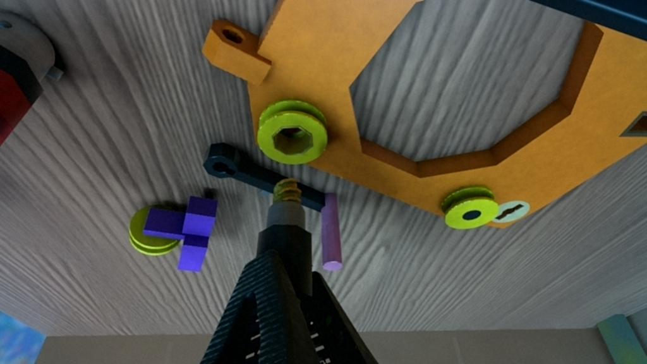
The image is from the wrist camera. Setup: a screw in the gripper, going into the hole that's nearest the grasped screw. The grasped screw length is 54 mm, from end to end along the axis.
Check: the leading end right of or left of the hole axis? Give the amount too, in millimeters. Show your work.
Leading end at [287, 184], hole at [292, 141]
Gap along the axis ≈ 24.4 mm
Pushed straight in, it lands at [289, 145]
Its miss has a component of 3.2 px left
Scale that way ≈ 2.05 px/mm
Offset = 3.2 / 2.05 = 1.6 mm
Answer: left, 1.6 mm

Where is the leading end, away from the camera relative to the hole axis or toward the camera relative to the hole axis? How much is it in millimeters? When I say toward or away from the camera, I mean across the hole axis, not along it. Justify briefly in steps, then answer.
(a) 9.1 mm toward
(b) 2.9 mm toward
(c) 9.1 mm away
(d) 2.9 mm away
Leading end at [287, 184], hole at [292, 141]
Gap along the axis ≈ 24.4 mm
Pushed straight in, it lands at [289, 145]
Its miss has a component of 4.2 px away from the camera
Scale that way ≈ 1.47 px/mm
Offset = 4.2 / 1.47 = 2.9 mm
Answer: d

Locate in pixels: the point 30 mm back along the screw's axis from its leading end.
[285, 243]

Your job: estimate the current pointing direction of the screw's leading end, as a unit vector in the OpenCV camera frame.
[-0.03, -0.77, 0.64]

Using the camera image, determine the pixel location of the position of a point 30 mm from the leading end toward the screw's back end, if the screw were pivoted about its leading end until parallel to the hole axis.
[285, 243]
